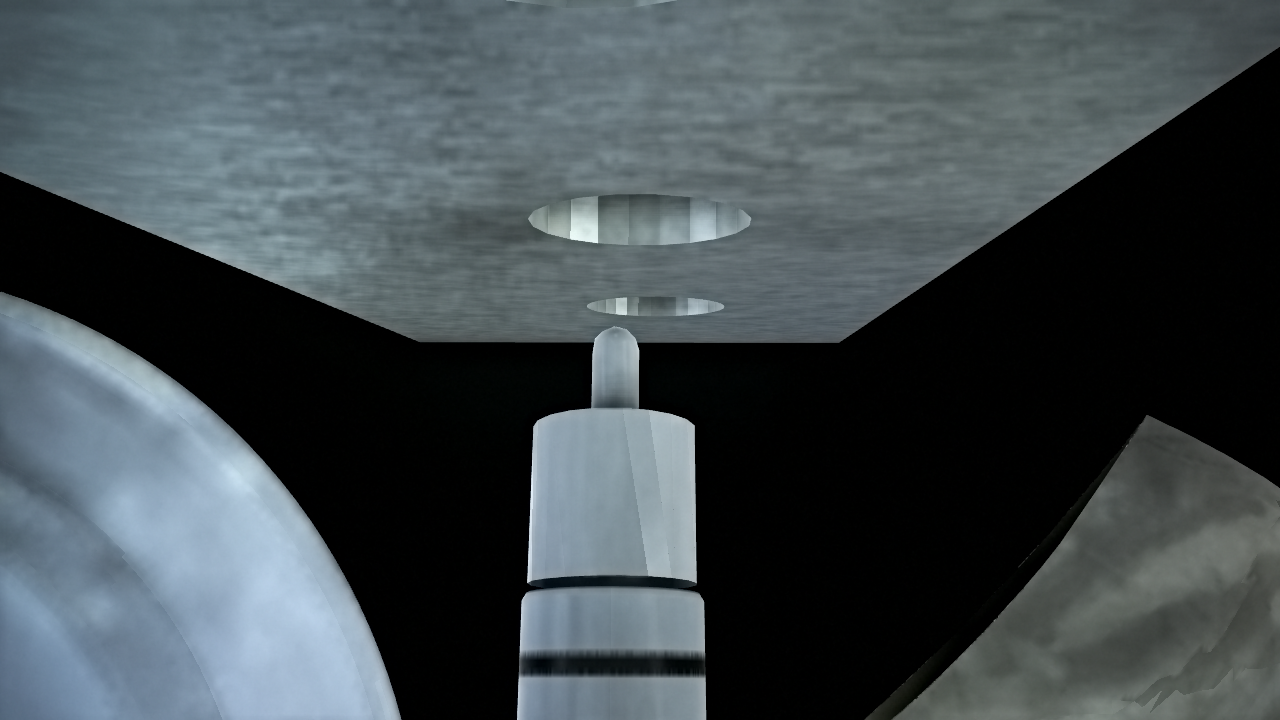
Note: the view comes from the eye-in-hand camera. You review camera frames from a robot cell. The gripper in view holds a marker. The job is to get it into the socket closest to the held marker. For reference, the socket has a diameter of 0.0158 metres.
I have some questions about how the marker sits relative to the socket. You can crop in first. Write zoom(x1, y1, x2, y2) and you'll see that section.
zoom(320, 20, 1020, 720)
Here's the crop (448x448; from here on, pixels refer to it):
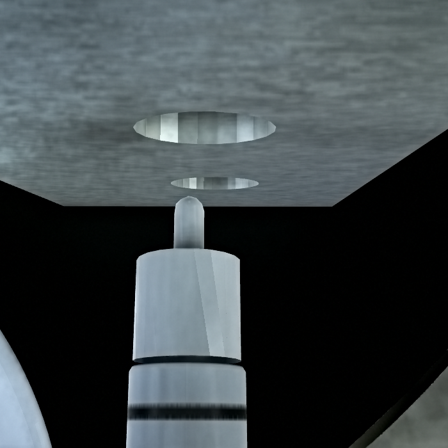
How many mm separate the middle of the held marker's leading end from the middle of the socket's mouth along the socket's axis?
7.7 mm
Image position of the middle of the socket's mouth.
(204, 129)
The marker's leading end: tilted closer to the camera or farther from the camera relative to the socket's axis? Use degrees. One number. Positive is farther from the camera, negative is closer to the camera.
+13
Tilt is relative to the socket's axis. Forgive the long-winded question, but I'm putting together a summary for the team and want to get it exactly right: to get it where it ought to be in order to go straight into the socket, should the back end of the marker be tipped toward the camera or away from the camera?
Away
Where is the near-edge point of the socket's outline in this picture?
(205, 111)
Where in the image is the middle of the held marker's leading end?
(189, 197)
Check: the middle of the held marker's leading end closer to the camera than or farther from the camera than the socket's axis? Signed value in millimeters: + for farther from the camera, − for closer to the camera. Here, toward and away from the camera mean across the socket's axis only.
-0.5
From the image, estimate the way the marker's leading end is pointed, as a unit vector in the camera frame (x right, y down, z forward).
[0.00, -0.95, 0.31]
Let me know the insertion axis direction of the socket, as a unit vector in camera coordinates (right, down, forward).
[0.01, -1.00, 0.09]
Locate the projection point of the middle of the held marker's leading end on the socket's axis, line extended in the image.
(204, 197)
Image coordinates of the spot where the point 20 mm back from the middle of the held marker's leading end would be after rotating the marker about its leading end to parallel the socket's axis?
(187, 381)
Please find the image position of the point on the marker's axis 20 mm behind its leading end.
(187, 384)
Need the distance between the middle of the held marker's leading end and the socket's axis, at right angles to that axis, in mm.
1.7 mm
